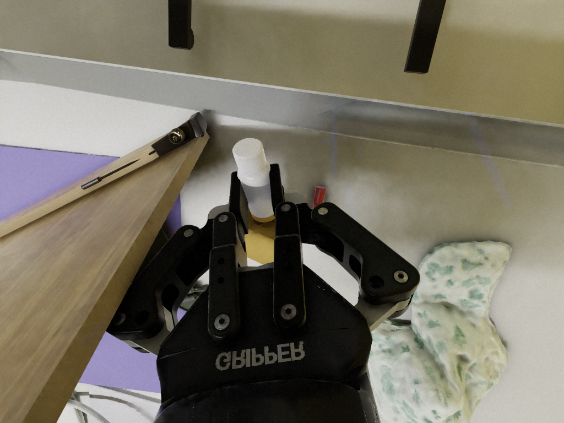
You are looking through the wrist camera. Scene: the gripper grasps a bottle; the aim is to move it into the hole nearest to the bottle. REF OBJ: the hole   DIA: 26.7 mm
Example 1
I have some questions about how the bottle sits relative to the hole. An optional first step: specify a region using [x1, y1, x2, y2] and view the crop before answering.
[170, 110, 320, 260]
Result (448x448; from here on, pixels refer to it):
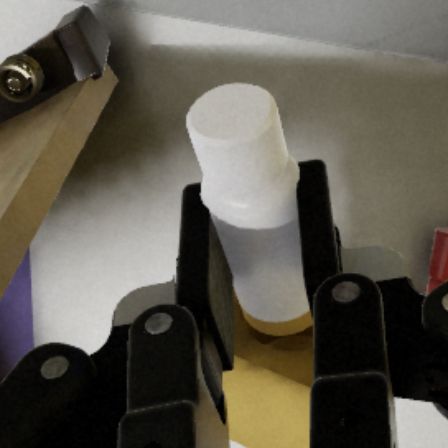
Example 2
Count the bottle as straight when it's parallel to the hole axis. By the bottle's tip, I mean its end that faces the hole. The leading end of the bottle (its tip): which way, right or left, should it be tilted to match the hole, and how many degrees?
Left, 7.6°
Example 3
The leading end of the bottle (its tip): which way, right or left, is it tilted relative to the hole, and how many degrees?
Right, 7.6°
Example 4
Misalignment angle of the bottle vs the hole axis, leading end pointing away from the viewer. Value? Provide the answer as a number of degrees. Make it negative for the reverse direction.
2.1
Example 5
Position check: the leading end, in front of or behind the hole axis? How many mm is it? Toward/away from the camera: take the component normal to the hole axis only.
in front, 0.2 mm
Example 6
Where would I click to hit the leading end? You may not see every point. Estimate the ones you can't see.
(286, 304)
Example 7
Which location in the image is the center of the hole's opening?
(293, 307)
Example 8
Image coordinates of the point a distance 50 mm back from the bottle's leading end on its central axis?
(244, 159)
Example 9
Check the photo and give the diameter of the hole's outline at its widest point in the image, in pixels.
107 px
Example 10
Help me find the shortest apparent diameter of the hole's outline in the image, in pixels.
84 px
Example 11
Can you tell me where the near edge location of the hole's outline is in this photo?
(295, 351)
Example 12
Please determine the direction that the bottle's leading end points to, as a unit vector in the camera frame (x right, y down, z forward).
[0.12, 0.58, 0.80]
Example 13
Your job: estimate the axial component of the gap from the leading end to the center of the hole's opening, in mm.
1.7 mm
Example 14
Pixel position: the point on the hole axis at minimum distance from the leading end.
(293, 303)
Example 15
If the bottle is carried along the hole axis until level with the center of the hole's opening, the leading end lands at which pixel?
(286, 308)
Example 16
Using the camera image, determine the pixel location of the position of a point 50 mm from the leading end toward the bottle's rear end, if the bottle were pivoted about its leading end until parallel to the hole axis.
(276, 150)
